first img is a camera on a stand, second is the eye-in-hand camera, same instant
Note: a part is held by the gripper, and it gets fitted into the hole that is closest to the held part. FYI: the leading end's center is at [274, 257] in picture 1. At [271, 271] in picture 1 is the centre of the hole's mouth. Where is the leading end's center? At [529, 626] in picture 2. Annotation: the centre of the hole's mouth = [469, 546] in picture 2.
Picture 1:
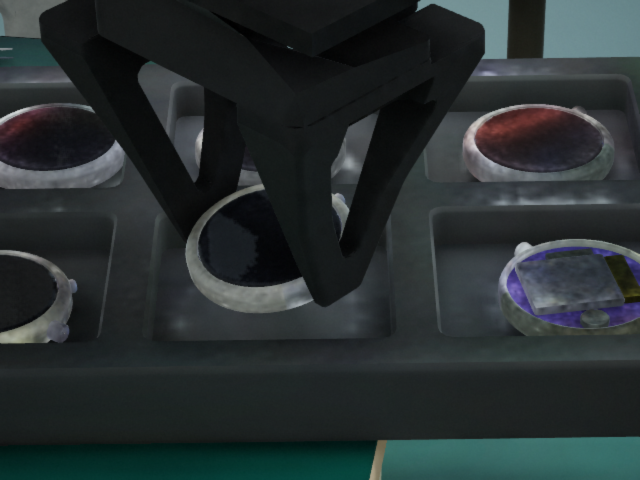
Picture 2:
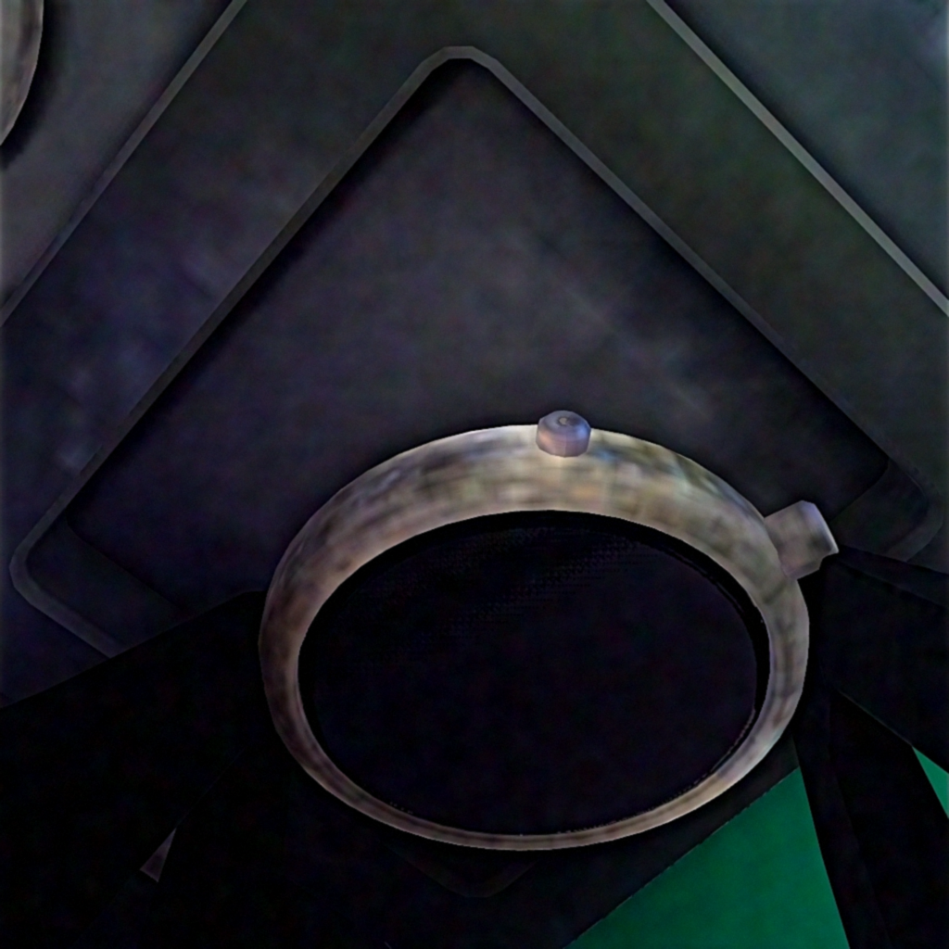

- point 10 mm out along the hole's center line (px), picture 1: [270, 240]
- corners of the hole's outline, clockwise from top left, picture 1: [157, 211], [388, 207], [395, 336], [142, 340]
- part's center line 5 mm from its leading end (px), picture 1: [270, 243]
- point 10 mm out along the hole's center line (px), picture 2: [467, 602]
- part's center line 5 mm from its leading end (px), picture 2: [532, 668]
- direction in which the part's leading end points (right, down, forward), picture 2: [-0.01, -0.60, 0.80]
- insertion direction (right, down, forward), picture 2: [0.01, -0.42, 0.91]
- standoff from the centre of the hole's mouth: 8.6 mm
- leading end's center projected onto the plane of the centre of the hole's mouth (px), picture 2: [526, 576]
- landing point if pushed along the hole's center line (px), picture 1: [275, 284]
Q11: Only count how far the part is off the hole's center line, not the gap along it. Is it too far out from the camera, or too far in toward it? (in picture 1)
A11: Too far in toward the camera, 6.2 mm.
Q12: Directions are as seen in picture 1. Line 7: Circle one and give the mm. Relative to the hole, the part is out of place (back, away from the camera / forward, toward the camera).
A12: Forward, toward the camera, 6.2 mm
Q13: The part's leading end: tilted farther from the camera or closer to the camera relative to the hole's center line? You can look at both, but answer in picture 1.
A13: farther
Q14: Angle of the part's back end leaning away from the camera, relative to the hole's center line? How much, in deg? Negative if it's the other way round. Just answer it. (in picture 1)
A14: -9
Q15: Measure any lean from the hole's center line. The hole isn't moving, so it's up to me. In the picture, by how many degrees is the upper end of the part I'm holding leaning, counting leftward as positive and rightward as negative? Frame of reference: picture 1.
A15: 9°
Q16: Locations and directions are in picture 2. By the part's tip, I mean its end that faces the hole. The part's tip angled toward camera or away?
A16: toward
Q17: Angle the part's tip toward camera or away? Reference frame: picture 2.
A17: away
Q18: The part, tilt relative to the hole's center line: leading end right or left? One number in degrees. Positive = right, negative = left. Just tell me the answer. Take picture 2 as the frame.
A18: -1
